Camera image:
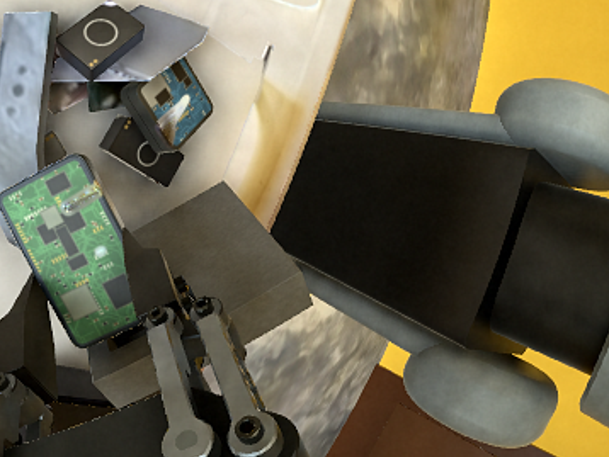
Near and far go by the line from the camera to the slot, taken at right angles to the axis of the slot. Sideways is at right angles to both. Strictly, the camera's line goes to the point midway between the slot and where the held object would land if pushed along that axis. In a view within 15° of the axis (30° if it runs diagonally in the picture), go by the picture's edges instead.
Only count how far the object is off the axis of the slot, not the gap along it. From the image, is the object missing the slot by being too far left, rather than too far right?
Yes

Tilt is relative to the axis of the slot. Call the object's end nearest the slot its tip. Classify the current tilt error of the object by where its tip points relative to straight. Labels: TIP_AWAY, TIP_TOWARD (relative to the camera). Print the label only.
TIP_TOWARD

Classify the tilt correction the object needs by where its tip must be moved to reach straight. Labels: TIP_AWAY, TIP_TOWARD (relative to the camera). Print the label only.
TIP_AWAY

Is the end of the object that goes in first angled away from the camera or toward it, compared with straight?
toward
